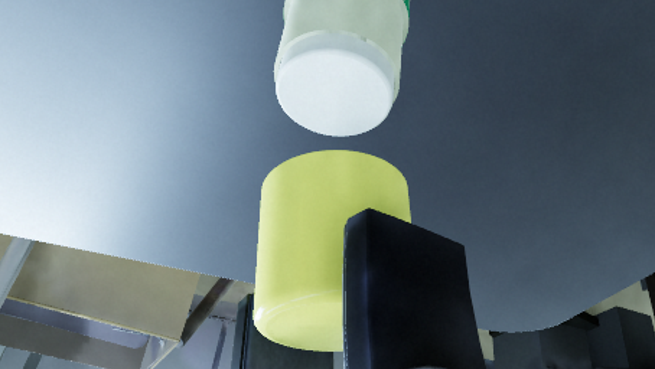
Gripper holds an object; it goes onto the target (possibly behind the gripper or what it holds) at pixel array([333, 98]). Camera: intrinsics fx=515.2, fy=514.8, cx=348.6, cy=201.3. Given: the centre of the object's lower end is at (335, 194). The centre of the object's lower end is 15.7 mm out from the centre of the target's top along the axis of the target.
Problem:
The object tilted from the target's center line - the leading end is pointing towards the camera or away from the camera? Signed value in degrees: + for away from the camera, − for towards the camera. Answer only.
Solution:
0
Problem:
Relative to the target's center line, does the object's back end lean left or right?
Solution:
right
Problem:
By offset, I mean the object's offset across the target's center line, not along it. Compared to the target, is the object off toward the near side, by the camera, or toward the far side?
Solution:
Toward the far side, 12.3 mm.
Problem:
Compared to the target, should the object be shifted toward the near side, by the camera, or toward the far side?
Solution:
Toward the near side, 12.3 mm.
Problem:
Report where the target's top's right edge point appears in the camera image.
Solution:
(392, 107)
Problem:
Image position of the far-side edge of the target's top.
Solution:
(328, 137)
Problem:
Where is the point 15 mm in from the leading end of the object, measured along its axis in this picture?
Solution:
(336, 258)
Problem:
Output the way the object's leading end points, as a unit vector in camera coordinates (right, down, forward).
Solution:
[-0.03, -0.84, 0.54]
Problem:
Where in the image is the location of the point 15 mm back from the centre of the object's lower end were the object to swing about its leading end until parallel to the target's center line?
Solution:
(326, 257)
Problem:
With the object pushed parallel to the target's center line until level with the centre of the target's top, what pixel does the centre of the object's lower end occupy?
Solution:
(342, 138)
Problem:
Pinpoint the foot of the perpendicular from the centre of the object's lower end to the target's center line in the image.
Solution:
(324, 156)
